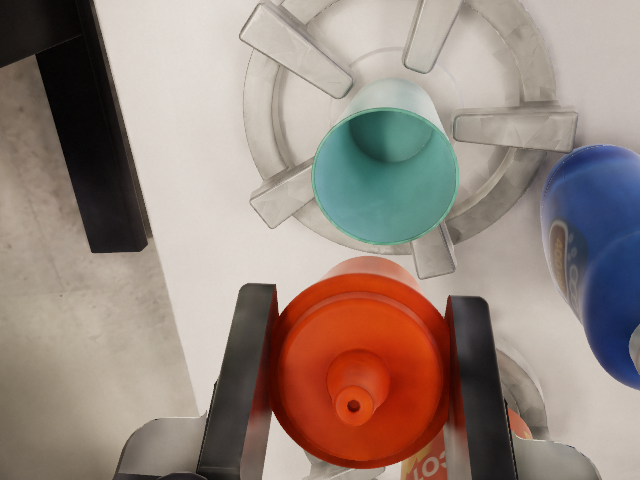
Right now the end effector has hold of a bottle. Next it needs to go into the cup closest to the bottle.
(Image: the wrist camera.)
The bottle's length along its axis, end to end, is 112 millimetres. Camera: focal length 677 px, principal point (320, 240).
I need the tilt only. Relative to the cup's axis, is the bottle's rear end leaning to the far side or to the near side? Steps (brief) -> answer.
If it were straight, the bottle would be seen about 33° from end-on
It's seen about 7° from end-on
Its rear end leans 33 - 7 = 26° to the near side, so its leading end points to the far side
Answer: Near side

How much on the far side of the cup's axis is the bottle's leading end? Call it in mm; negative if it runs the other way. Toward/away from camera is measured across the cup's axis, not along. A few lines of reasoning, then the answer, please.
Leading end at (368, 313), cup at (384, 179)
Gap along the axis ≈ 35.0 mm
Pushed straight in, it lands at (374, 259)
Its miss has a component of 79.8 px to the far side
Scale that way ≈ 2.68 px/mm
Offset = 79.8 / 2.68 = 29.8 mm
Answer: 29.8

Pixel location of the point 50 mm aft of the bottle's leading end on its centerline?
(364, 339)

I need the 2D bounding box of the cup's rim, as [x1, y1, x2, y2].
[314, 111, 455, 242]

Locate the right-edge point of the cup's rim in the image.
(455, 187)

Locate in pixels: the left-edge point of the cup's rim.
(314, 172)

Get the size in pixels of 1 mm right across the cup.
3.0

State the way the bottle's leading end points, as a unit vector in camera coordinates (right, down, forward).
[0.09, -0.01, 1.00]

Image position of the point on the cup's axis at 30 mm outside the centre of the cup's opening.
(380, 217)

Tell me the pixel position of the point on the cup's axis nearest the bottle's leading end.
(379, 224)
